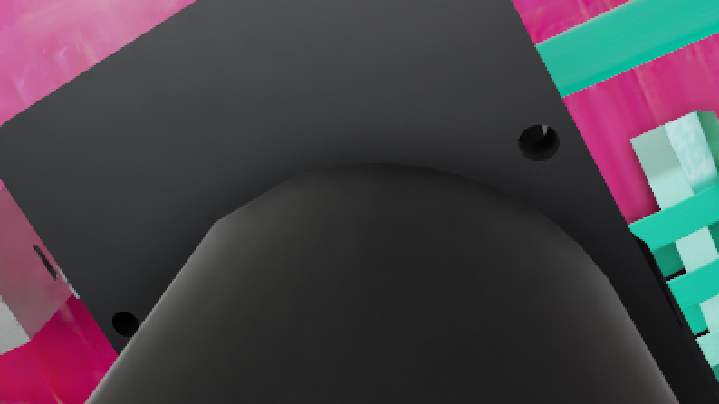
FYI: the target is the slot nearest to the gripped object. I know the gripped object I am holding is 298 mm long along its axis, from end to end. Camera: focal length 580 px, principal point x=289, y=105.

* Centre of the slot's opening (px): x=45, y=261
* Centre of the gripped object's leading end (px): x=66, y=282
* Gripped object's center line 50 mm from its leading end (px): x=157, y=242
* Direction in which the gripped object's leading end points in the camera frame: [-0.81, 0.41, 0.42]
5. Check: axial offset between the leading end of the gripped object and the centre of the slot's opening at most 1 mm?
No
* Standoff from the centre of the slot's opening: 7.0 mm
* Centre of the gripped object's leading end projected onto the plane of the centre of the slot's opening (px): x=52, y=289
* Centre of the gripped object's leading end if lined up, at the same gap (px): x=58, y=255
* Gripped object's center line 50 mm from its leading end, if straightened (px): x=169, y=233
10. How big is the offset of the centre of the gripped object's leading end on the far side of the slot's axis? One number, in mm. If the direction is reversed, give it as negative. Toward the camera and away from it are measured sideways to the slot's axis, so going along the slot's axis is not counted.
-2.3
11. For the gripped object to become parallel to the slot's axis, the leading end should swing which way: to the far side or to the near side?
Near side
